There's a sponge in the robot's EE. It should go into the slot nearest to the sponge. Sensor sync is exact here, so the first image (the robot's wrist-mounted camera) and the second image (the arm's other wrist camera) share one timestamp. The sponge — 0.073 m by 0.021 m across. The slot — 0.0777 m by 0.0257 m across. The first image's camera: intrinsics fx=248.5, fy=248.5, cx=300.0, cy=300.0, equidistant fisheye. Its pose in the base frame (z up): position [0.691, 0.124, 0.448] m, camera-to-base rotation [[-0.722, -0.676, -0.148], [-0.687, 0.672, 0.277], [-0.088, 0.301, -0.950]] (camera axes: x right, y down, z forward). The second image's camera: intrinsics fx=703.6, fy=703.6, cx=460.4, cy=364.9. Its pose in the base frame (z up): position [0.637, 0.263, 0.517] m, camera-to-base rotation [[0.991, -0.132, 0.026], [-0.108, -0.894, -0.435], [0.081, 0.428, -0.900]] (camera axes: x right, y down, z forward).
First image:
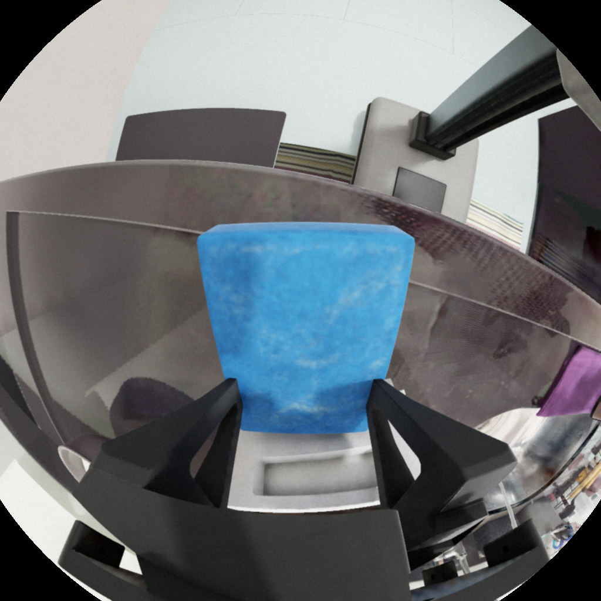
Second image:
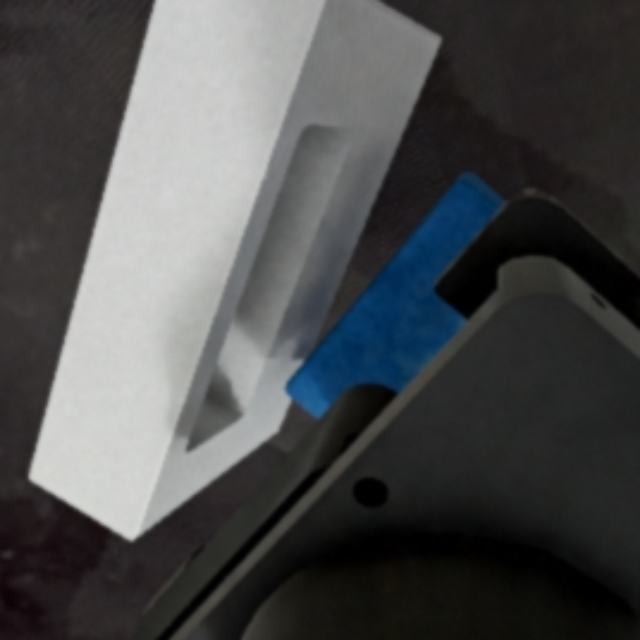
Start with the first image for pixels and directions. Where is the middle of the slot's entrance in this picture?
[317, 473]

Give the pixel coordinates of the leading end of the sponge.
[304, 420]

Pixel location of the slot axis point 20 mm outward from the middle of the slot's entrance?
[308, 465]

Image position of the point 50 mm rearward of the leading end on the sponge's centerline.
[305, 357]

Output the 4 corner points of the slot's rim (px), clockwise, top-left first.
[255, 456], [383, 442], [390, 484], [252, 495]

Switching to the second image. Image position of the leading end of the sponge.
[371, 281]

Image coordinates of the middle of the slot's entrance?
[268, 294]

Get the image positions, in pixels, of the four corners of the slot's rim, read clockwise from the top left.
[303, 123], [357, 128], [243, 416], [182, 456]

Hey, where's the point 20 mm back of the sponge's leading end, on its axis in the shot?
[431, 331]

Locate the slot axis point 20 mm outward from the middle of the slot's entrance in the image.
[346, 338]

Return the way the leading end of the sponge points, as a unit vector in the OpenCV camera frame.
[-0.75, -0.63, -0.17]

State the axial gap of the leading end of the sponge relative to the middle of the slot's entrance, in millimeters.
11.8 mm

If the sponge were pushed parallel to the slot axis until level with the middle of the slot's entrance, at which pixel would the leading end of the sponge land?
[332, 259]

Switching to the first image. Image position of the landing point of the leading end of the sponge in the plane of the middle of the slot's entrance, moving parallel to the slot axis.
[309, 427]

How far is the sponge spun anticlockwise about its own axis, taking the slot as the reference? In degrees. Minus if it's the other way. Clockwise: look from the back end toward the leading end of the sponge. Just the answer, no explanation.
0

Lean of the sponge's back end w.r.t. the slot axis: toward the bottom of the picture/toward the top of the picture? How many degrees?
up, 10°

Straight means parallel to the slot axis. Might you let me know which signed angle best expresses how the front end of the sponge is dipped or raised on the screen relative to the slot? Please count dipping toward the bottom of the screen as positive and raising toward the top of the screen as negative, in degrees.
+10°

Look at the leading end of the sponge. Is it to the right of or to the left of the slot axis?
left

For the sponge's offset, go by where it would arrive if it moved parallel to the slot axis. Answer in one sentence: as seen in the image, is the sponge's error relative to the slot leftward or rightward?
Its error is leftward.

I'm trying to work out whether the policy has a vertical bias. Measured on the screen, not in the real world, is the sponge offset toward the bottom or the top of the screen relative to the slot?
Top

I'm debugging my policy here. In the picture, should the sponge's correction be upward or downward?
Downward
